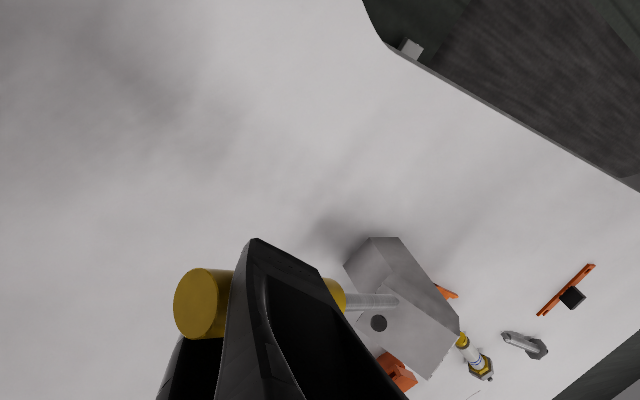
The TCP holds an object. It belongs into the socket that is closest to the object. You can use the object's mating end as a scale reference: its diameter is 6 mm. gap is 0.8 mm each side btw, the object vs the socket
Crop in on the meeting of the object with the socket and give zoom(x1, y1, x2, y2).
zoom(350, 250, 470, 370)
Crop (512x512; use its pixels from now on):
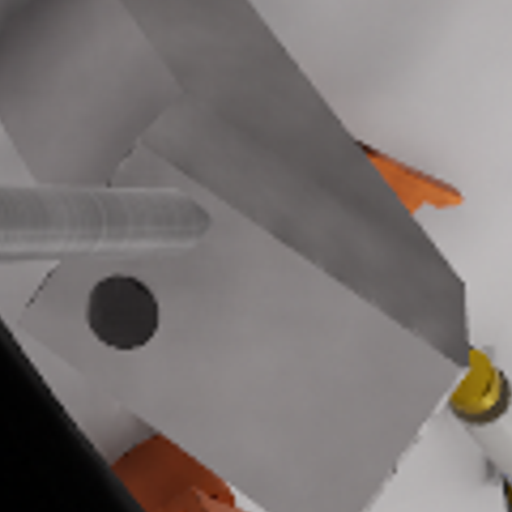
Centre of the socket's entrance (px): (122, 312)
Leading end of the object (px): (199, 222)
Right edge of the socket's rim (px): (159, 315)
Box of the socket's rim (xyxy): [85, 275, 159, 349]
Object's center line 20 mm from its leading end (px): (99, 222)
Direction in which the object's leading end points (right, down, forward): [0.57, 0.19, 0.80]
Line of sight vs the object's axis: 25°
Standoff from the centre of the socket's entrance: 12 mm
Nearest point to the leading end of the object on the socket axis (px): (102, 343)
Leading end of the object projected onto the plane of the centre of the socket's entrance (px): (214, 197)
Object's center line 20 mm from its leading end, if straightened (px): (169, 272)

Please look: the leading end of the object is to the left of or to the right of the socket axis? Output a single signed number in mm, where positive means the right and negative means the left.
9

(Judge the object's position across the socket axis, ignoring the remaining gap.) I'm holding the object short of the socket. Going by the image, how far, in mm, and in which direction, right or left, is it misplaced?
9 mm, right

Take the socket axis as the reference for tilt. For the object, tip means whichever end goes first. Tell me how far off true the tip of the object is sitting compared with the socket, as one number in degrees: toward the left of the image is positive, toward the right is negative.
-18°

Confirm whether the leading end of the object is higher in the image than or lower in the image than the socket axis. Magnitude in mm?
12 mm higher

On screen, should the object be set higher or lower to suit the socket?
lower

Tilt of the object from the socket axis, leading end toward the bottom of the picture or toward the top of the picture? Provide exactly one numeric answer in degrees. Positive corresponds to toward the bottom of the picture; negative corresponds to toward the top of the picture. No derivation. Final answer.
10

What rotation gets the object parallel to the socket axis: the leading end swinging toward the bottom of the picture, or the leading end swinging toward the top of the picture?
Up
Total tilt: 21°
